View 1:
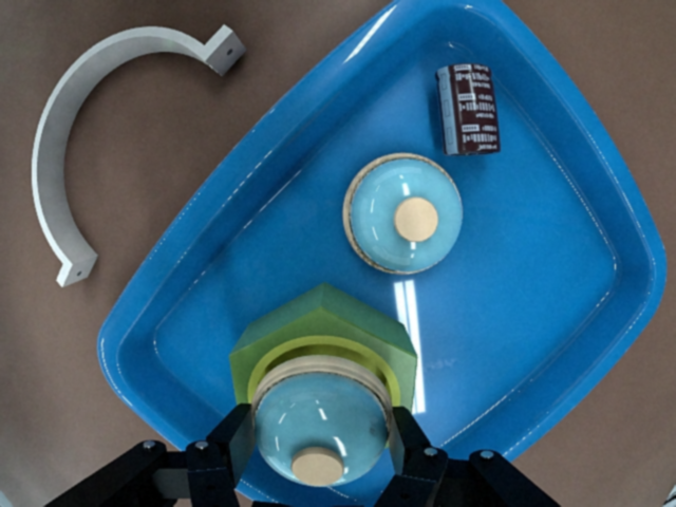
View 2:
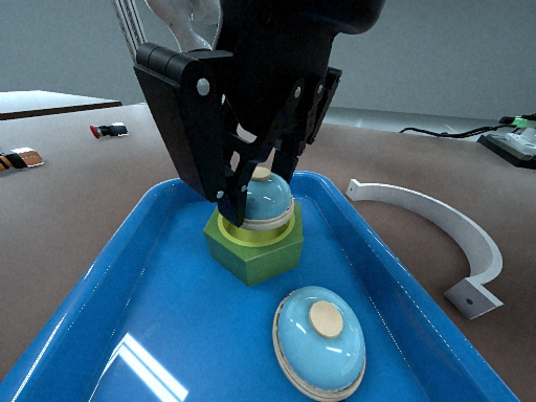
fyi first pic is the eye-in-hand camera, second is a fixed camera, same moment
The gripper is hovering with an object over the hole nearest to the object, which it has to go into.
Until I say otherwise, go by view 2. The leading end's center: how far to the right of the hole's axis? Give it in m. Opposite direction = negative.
0.003

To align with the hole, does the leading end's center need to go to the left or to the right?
Left

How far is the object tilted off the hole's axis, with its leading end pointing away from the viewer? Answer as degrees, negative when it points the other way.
0

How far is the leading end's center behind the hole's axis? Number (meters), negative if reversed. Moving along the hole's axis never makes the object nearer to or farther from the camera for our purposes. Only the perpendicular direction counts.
-0.003

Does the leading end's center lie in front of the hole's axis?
Yes
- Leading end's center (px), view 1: (322, 413)
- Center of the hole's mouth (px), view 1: (323, 403)
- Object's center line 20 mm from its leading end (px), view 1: (319, 440)
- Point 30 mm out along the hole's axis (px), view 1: (320, 441)
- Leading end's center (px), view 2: (259, 207)
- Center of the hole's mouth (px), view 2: (256, 215)
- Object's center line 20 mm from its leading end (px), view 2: (259, 190)
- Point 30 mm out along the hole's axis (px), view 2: (255, 192)
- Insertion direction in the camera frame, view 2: [-0.01, 0.79, 0.61]
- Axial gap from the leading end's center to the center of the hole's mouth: 0.014 m
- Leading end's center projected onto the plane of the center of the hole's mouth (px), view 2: (259, 217)
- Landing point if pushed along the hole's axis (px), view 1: (323, 397)
